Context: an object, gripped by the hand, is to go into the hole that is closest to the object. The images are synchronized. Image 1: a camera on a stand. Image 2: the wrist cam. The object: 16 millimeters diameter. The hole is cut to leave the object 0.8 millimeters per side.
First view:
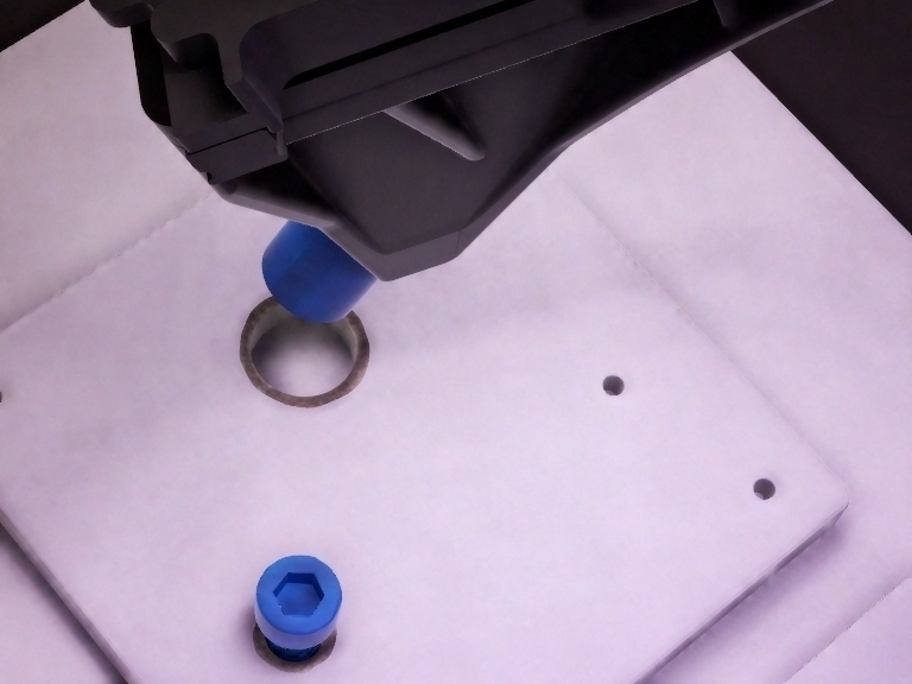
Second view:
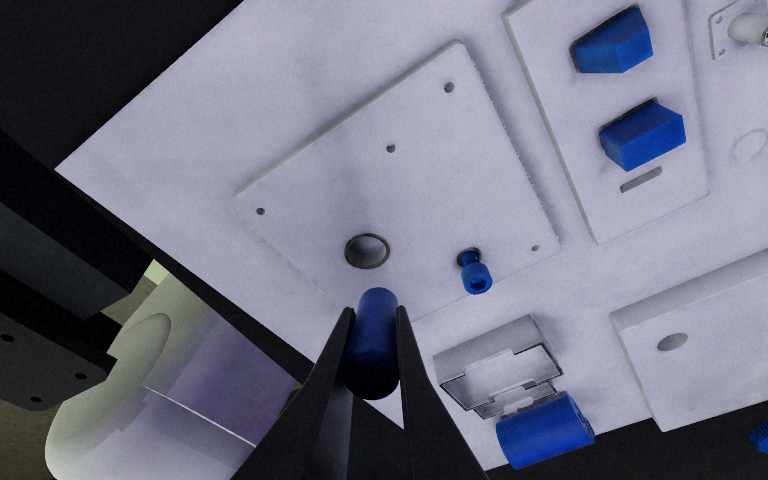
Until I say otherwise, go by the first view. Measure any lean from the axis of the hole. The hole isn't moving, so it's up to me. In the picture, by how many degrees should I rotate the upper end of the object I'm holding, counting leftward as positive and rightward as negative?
22°
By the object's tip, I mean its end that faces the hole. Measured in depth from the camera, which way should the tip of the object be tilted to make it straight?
Away from the camera
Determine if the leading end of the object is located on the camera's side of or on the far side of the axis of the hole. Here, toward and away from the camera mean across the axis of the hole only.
camera's side
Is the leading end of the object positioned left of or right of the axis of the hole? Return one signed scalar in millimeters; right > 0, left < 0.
-0.3
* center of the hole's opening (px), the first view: (303, 347)
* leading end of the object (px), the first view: (308, 279)
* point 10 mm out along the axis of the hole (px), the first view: (306, 321)
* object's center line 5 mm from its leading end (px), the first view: (322, 262)
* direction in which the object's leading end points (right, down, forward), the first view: [-0.47, 0.49, 0.73]
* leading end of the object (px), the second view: (378, 305)
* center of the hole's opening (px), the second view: (367, 252)
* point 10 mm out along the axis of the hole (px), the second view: (367, 266)
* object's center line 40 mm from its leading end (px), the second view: (372, 359)
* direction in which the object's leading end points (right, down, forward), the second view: [0.03, -0.23, 0.97]
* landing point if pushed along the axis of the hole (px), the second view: (375, 253)
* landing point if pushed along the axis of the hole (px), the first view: (300, 368)
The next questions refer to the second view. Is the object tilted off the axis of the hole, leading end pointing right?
yes
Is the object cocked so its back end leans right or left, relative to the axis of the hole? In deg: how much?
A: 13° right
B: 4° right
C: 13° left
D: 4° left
D
